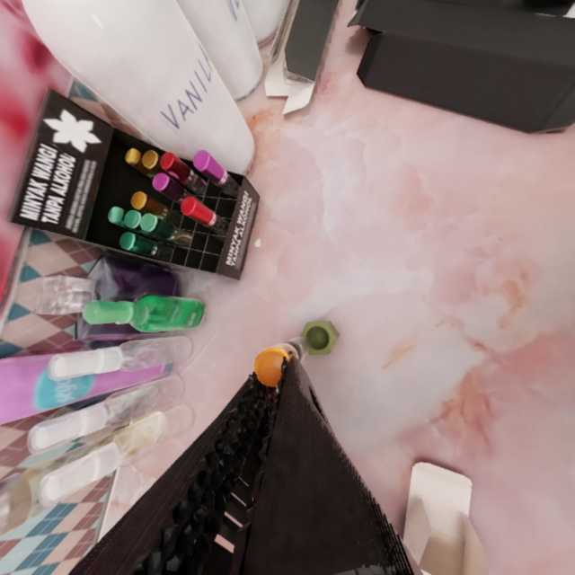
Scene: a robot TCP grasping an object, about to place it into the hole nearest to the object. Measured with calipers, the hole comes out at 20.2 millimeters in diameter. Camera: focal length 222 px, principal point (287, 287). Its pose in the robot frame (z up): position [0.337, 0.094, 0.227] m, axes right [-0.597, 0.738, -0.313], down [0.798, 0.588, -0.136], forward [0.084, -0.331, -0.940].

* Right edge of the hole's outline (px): (329, 338)
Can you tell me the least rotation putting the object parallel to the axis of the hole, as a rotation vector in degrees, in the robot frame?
[5, 5, 0]
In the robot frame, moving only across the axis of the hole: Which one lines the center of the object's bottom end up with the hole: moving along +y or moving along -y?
+y
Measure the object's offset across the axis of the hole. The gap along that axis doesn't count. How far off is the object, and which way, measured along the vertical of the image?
6.1 mm toward the bottom
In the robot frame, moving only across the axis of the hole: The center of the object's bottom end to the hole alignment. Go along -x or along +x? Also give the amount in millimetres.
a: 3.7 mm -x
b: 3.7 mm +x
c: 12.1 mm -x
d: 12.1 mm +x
c
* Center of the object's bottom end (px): (299, 346)
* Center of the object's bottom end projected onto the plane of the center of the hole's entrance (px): (304, 344)
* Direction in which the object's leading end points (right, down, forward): [0.20, 0.16, 0.97]
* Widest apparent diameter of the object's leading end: 20 px
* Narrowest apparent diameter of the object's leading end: 19 px
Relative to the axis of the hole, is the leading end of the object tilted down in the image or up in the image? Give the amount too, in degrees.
0.9° down
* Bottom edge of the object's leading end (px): (299, 357)
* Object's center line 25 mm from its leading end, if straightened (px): (290, 350)
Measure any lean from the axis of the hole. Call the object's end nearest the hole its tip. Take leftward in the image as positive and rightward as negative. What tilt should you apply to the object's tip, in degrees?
-6.8°
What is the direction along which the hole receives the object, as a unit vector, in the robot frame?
[0.00, 0.00, -1.00]
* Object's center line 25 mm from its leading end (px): (294, 350)
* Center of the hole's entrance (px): (317, 338)
